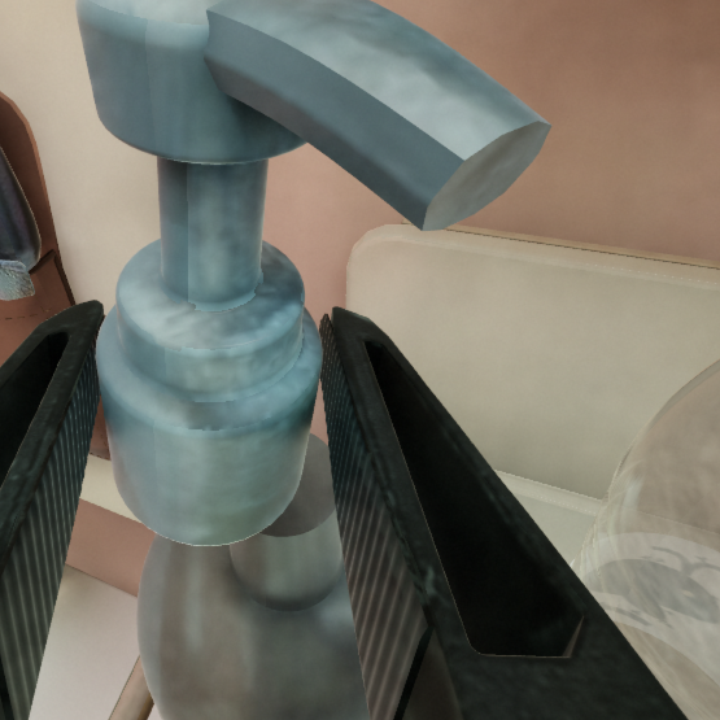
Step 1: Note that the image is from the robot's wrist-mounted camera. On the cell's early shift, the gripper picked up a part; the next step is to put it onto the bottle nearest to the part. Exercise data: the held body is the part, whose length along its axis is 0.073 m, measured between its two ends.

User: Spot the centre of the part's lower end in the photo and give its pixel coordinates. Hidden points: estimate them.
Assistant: [207, 452]

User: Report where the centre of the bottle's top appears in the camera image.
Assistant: [280, 476]

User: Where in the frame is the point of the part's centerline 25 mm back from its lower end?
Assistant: [209, 341]

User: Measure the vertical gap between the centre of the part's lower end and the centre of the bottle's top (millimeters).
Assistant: 23.5

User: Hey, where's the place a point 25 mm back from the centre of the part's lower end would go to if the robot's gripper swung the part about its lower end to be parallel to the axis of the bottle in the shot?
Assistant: [186, 336]

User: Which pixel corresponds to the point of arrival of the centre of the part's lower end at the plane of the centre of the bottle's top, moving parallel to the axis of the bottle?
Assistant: [222, 533]

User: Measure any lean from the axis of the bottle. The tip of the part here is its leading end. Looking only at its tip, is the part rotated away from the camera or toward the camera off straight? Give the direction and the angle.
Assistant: Away from the camera, 2.7°

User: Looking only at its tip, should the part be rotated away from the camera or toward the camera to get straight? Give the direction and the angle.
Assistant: Toward the camera, 2.7°

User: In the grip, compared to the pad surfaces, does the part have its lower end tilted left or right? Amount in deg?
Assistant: 0.4° right

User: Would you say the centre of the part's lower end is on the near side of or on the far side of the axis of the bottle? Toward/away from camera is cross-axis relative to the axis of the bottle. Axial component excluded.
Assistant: Near side

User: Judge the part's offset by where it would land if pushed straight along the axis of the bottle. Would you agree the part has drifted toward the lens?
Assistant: Yes

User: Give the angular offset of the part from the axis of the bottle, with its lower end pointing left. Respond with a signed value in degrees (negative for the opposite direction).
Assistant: 6.9

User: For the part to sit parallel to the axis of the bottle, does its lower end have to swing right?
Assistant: Yes
